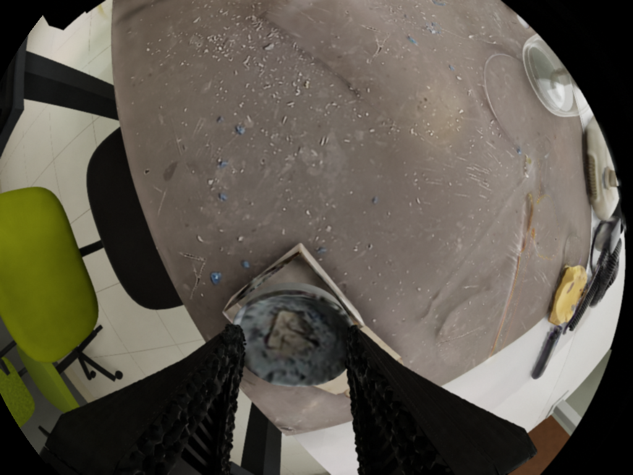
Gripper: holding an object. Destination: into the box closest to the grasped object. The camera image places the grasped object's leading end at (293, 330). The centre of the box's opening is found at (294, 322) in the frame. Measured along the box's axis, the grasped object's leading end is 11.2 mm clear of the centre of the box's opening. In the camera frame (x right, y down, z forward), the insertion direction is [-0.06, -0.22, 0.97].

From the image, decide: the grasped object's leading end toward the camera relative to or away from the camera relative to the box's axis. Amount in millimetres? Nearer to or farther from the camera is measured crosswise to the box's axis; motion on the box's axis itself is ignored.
toward, 3.1 mm

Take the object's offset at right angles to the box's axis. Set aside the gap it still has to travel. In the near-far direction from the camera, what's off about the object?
It's too near the camera.

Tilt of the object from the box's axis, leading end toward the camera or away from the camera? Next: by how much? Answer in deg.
away, 1 deg

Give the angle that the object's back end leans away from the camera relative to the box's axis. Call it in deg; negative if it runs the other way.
-1

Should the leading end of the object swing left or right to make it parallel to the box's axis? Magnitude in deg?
0 deg

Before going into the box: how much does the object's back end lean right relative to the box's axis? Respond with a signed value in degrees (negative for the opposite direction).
0
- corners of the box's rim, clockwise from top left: (223, 312), (300, 253), (363, 327), (290, 373)
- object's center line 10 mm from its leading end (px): (293, 342)
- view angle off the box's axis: 33 deg
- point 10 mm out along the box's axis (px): (293, 334)
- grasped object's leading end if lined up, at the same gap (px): (293, 335)
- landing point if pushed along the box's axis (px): (294, 317)
